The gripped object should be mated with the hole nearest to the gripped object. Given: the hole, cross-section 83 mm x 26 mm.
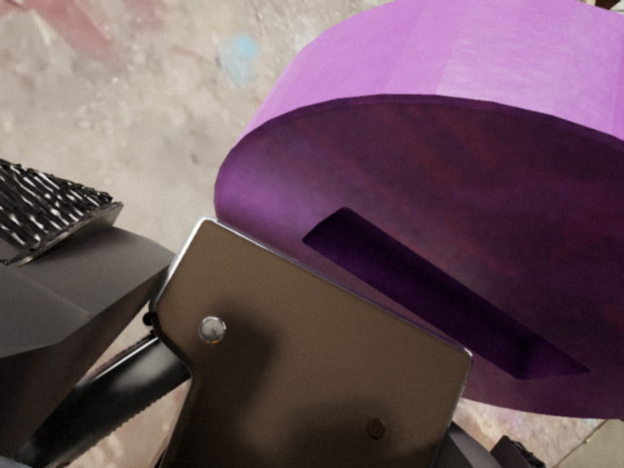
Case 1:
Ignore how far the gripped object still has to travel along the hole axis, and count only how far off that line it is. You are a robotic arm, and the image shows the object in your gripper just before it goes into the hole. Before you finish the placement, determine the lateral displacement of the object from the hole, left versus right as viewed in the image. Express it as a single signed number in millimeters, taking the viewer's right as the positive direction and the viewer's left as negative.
-29.0 mm
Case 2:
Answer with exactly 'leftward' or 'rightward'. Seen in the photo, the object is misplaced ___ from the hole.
leftward
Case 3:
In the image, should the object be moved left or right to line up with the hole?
Right
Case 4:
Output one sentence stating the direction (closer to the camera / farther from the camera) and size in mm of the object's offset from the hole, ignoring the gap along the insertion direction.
The object is 4.0 mm closer to the camera.
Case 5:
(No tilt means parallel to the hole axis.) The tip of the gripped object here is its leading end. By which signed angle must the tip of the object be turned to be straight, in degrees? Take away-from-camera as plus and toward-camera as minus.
+9.4°
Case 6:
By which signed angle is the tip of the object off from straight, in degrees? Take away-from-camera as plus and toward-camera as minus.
-9.4°
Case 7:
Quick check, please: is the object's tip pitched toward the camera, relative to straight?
Yes
